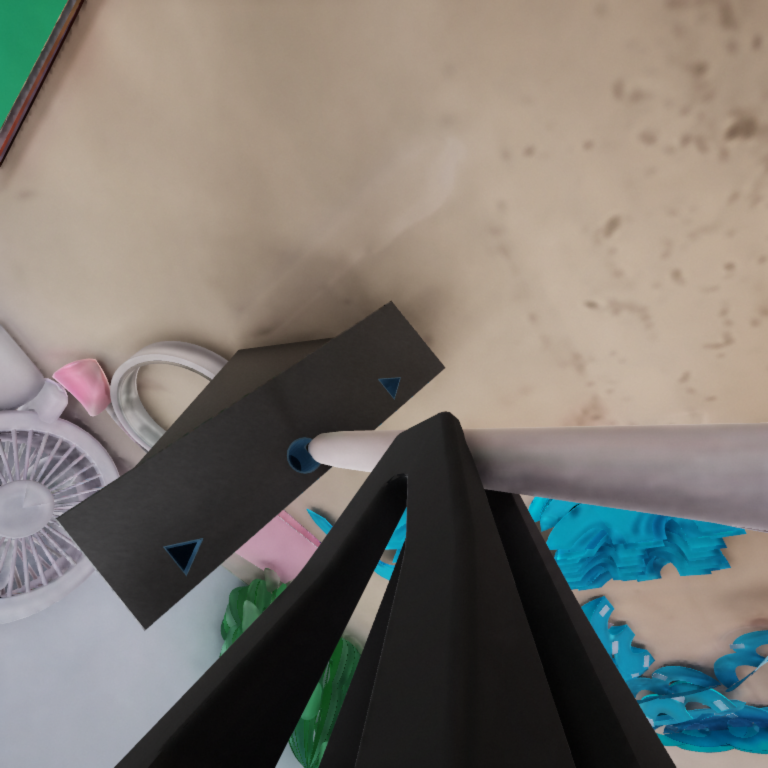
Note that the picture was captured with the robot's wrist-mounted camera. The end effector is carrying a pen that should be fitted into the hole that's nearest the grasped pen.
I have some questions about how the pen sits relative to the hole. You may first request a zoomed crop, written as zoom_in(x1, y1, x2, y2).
zoom_in(270, 390, 380, 500)
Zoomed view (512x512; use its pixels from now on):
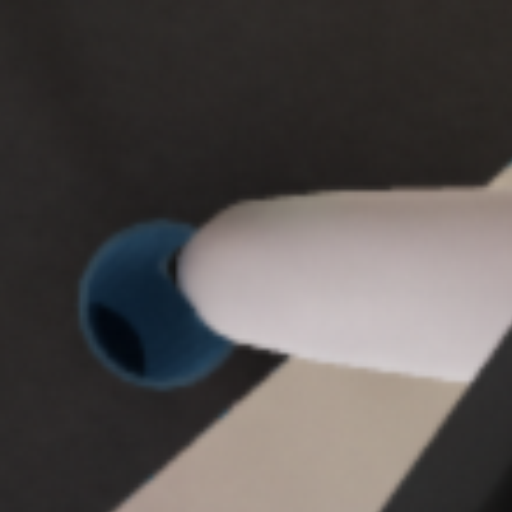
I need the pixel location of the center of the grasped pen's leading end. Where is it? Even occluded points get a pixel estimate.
[166, 265]
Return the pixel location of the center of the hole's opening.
[163, 303]
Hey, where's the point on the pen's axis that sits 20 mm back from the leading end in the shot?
[274, 272]
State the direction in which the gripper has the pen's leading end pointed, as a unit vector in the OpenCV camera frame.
[-0.52, 0.10, 0.85]
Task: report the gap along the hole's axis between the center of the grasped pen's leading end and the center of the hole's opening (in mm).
1.8
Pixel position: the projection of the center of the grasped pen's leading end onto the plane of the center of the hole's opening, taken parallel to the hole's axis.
[159, 270]
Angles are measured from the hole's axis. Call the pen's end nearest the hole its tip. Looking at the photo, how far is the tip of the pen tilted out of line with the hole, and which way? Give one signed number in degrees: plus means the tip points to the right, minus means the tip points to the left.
-7°
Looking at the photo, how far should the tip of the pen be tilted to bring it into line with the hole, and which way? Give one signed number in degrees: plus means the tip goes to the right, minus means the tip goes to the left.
7°
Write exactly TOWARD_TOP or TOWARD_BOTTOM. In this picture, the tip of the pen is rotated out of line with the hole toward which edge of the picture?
TOWARD_TOP
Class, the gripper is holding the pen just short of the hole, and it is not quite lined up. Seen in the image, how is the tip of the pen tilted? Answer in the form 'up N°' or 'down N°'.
up 13°
